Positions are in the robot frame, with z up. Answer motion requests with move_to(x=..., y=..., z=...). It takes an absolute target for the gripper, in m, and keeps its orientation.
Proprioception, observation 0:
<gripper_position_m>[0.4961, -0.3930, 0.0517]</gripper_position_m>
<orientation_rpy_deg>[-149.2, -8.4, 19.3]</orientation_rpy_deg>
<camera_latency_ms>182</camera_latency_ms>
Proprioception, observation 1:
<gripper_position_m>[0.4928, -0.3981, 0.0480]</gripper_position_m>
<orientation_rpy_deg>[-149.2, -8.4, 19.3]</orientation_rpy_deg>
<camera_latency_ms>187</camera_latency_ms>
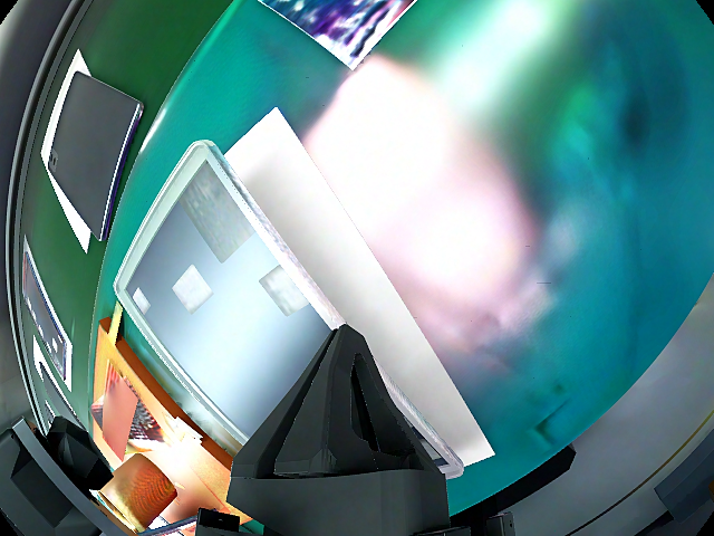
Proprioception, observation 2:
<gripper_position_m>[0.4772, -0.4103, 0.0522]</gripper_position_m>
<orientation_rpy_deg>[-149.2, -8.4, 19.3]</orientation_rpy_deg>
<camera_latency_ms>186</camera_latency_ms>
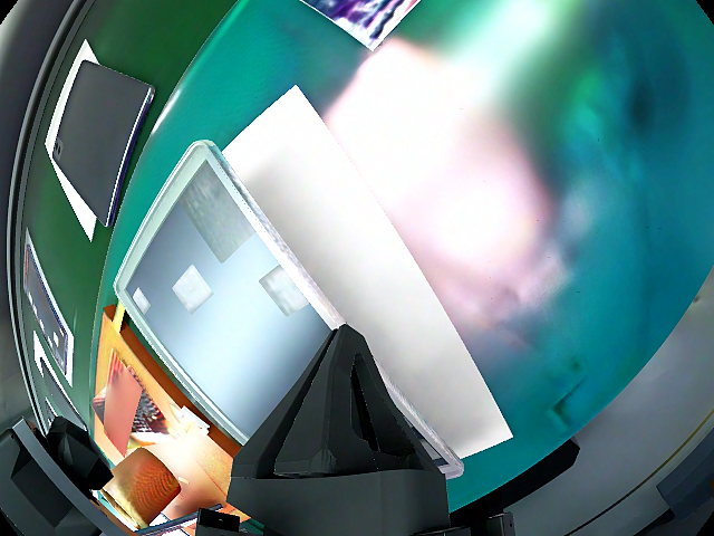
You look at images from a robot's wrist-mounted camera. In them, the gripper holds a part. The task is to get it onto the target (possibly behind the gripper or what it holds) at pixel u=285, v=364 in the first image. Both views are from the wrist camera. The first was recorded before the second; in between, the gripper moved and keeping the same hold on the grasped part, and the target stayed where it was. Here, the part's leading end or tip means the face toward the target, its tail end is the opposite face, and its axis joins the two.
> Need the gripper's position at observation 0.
[0.4961, -0.3930, 0.0517]
